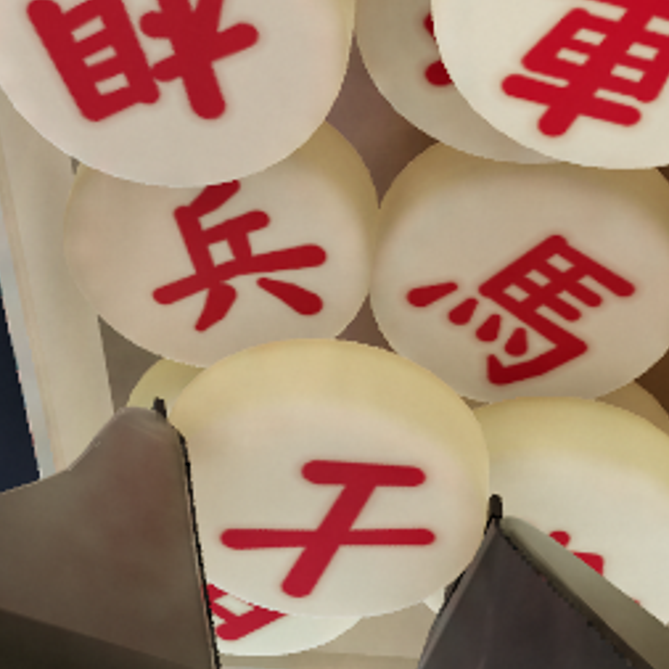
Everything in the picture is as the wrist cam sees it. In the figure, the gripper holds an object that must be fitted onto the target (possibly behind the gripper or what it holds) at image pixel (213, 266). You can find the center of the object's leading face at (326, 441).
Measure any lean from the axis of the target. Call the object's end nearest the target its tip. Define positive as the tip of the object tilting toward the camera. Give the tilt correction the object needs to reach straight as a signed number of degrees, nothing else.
-2
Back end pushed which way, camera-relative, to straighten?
Toward the camera.
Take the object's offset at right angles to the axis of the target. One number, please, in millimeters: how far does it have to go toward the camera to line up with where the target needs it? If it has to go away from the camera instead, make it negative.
+7.3 mm
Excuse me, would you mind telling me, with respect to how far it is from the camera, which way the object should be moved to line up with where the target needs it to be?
Nearer the camera
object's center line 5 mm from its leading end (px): (321, 487)
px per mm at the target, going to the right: 11.9
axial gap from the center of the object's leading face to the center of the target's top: 10.5 mm
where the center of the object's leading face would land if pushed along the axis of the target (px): (339, 353)
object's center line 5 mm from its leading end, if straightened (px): (319, 486)
